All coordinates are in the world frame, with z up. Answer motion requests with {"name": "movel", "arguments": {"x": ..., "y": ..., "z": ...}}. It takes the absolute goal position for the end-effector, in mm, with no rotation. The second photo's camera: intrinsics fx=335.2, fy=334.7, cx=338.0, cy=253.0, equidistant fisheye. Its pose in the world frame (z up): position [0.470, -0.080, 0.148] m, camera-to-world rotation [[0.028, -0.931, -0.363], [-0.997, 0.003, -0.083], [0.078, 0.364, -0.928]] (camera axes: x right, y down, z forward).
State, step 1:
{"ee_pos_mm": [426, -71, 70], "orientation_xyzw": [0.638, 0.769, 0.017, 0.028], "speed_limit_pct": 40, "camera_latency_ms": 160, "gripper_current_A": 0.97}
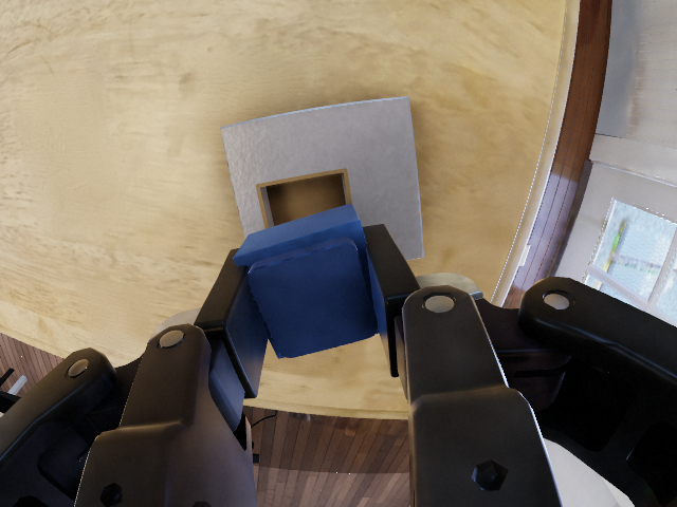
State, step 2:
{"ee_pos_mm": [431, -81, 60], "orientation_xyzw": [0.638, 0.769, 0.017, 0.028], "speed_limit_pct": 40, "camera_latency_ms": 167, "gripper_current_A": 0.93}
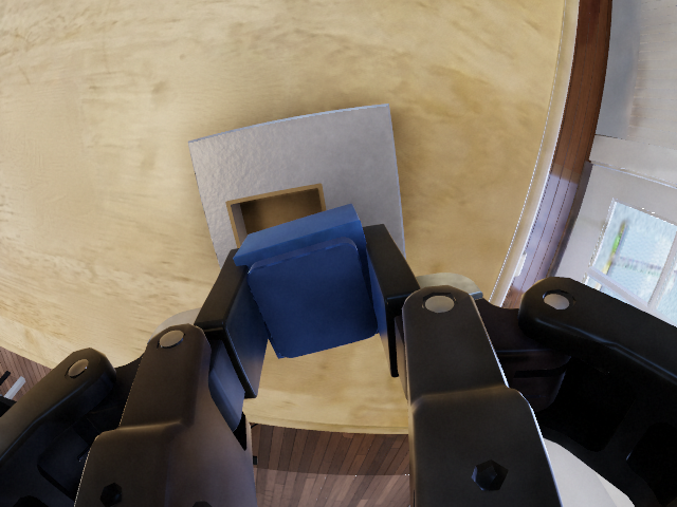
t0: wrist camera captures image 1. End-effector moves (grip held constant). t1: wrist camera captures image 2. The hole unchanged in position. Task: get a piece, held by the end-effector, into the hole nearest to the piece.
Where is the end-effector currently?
[431, -81, 60]
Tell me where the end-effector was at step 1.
[426, -71, 70]
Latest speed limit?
40%
